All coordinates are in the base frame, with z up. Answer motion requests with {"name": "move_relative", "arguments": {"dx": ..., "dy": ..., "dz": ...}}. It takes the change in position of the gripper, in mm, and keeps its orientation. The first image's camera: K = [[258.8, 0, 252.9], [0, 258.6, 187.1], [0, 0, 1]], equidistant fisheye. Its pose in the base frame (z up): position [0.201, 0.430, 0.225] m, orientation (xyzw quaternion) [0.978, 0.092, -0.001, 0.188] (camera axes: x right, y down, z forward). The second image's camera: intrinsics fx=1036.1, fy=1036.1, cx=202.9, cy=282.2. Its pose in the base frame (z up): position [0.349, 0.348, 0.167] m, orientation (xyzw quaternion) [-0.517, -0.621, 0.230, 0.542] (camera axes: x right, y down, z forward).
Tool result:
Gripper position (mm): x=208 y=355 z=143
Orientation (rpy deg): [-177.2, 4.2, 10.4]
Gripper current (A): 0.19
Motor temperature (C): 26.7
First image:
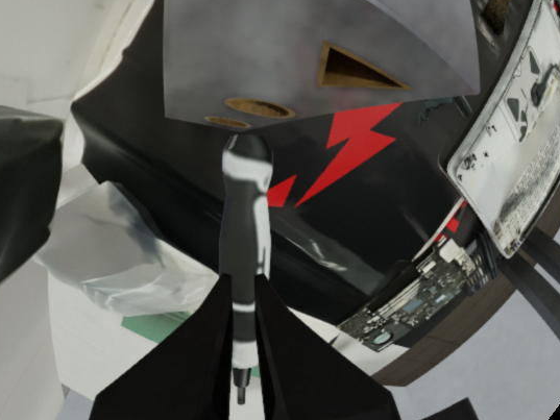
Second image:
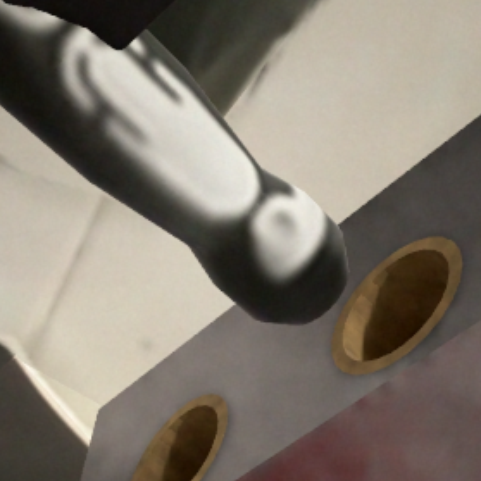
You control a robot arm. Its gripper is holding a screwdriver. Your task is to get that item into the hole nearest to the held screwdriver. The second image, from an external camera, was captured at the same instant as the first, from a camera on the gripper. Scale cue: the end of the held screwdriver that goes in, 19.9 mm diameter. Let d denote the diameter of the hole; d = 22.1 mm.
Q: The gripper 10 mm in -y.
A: {"name": "move_relative", "arguments": {"dx": 0, "dy": -10, "dz": 0}}
